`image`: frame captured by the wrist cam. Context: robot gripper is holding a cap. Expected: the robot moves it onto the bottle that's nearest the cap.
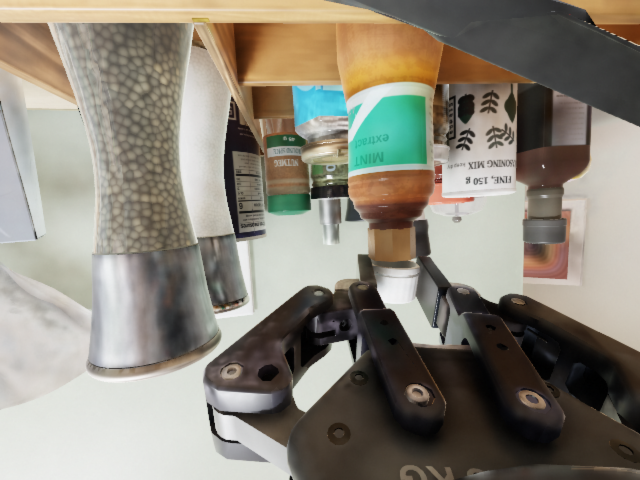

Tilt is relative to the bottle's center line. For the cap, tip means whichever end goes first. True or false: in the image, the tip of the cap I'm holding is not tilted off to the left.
True
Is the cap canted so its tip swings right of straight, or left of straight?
Right
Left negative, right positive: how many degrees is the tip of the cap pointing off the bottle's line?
6°
